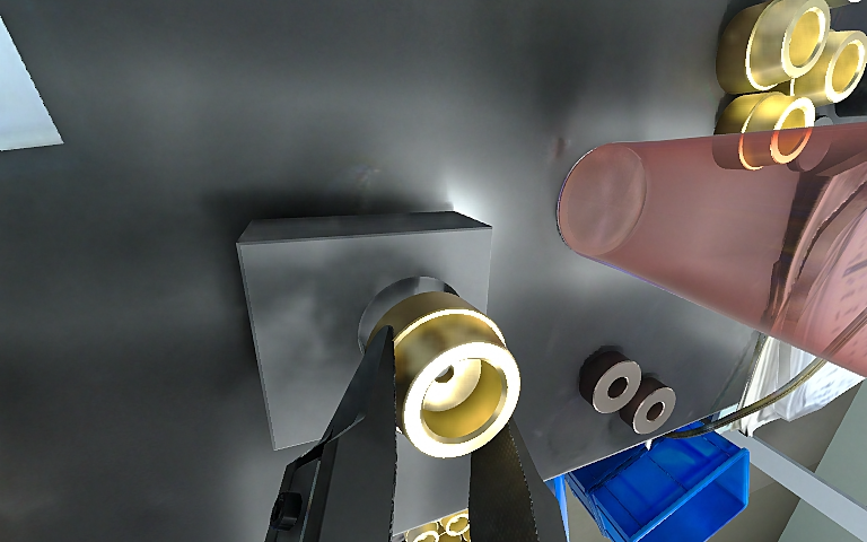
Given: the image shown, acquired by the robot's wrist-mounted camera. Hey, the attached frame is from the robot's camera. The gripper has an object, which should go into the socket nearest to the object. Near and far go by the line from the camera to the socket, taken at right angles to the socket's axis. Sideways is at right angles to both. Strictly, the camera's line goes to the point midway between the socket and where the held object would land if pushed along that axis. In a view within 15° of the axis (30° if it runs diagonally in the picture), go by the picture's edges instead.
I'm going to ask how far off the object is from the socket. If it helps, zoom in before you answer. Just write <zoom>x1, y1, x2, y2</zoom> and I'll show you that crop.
<zoom>300, 160, 590, 450</zoom>
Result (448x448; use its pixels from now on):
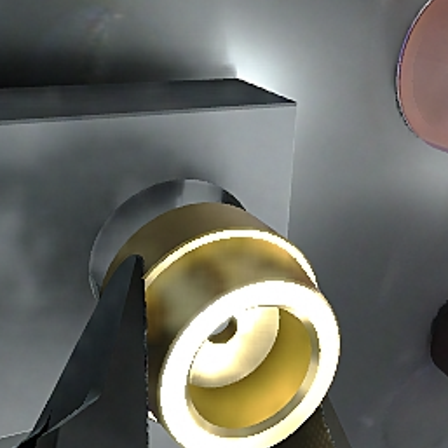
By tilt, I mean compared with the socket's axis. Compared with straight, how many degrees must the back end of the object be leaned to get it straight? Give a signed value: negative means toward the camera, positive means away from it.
+3°
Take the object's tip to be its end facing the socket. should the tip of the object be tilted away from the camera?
no
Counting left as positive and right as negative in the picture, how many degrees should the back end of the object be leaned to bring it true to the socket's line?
4°
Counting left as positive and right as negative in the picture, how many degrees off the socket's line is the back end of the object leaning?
-4°
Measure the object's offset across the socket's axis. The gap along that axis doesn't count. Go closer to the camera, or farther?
Farther.
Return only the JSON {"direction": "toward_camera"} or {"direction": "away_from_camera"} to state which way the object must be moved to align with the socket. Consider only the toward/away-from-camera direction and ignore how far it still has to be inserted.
{"direction": "away_from_camera"}
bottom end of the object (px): (195,295)
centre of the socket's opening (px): (176,260)
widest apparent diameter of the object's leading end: 200 px
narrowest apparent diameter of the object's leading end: 164 px
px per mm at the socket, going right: 4.2
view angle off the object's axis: 35°
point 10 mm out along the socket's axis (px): (189,281)
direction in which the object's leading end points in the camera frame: [-0.37, -0.25, 0.89]
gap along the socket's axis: 19 mm
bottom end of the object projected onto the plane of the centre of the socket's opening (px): (169,252)
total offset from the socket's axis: 3 mm
